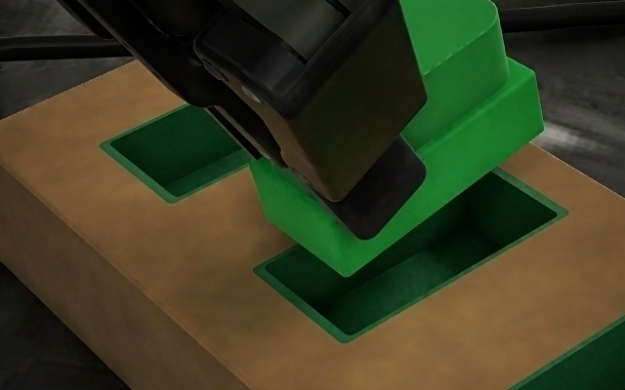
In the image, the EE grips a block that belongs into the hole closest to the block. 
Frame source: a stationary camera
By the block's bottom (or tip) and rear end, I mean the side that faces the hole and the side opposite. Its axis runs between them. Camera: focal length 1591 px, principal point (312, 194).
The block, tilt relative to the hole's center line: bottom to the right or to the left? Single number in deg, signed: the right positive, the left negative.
9

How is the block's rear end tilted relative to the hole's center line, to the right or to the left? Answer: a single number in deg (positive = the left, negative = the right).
9

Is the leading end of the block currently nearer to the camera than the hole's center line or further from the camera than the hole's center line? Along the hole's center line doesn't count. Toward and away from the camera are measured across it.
further

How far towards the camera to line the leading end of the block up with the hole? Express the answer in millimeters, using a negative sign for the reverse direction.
12.8

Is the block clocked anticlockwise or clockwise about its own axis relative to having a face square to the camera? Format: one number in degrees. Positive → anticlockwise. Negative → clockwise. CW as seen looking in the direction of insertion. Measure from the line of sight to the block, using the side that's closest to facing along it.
31

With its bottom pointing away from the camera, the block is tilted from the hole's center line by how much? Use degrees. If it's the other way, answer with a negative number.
6

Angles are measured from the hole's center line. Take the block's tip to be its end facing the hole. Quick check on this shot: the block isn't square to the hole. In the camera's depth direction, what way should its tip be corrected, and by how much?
Toward the camera, 6°

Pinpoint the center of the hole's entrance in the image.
(412, 240)

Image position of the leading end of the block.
(405, 173)

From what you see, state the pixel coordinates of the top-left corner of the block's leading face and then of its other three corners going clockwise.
(264, 218), (459, 78), (547, 129), (346, 279)

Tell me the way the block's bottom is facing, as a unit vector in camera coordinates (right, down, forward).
[0.22, 0.71, 0.66]

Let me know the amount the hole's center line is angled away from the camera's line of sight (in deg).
51 degrees

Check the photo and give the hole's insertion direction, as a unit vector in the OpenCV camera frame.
[0.07, 0.80, 0.60]

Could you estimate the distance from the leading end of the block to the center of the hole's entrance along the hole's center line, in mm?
10.2 mm

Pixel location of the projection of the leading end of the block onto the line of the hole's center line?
(411, 206)

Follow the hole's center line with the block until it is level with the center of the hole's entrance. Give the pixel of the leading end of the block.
(407, 207)
